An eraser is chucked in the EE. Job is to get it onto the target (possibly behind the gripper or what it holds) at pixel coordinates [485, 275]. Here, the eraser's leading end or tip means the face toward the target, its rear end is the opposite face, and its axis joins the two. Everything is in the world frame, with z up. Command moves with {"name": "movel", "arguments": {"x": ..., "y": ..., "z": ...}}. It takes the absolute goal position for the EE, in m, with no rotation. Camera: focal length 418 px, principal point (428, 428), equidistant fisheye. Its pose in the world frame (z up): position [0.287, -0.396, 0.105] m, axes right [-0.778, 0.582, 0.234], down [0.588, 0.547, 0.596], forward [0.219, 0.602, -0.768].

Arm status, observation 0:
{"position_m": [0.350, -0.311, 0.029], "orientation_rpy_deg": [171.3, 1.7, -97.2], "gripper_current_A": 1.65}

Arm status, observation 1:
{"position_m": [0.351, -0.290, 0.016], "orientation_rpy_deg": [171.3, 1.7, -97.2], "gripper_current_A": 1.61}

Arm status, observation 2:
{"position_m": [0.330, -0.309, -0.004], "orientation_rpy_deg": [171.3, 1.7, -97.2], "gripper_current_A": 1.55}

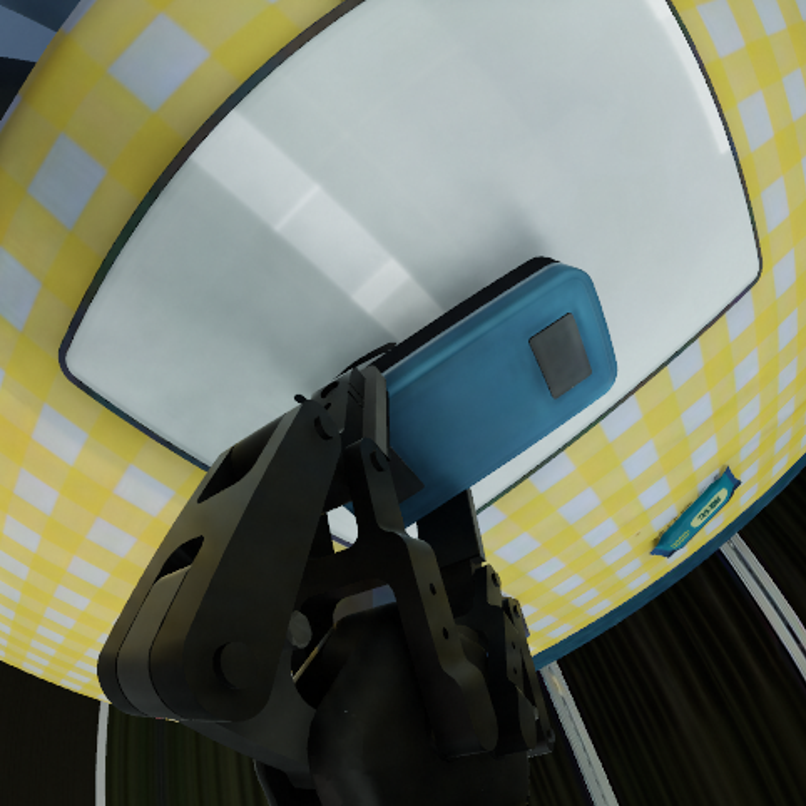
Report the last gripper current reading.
1.55 A
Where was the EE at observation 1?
[0.351, -0.290, 0.016]
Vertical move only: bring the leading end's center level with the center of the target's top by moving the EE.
{"name": "movel", "arguments": {"x": 0.330, "y": -0.309, "z": -0.029}}
